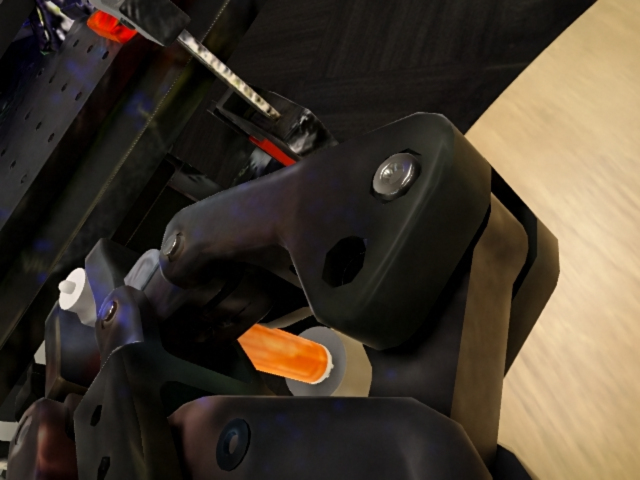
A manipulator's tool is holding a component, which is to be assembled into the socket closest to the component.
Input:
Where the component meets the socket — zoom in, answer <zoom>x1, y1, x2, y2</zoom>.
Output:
<zoom>180, 270, 360, 450</zoom>
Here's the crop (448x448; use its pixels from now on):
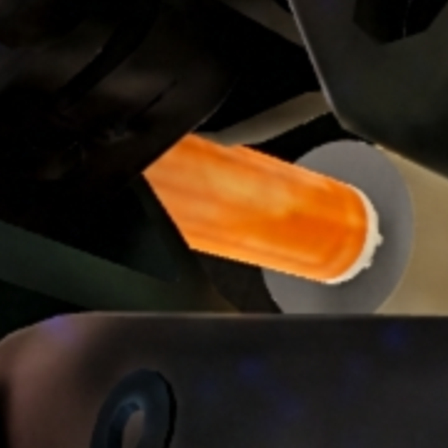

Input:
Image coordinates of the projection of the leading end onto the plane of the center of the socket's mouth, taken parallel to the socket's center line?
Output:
x=359, y=240

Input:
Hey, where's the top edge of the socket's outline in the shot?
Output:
x=348, y=182

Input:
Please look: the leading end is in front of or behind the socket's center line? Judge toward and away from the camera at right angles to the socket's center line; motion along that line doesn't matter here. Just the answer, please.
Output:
in front

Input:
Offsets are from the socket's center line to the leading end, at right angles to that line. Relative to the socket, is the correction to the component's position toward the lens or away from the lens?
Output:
Away from the lens

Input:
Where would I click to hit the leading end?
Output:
x=353, y=238

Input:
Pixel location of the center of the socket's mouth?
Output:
x=333, y=232

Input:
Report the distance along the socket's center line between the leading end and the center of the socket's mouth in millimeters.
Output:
1.6 mm

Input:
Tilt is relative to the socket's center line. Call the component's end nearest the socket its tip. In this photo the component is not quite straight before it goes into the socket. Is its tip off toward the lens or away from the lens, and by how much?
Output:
Toward the lens, 2°
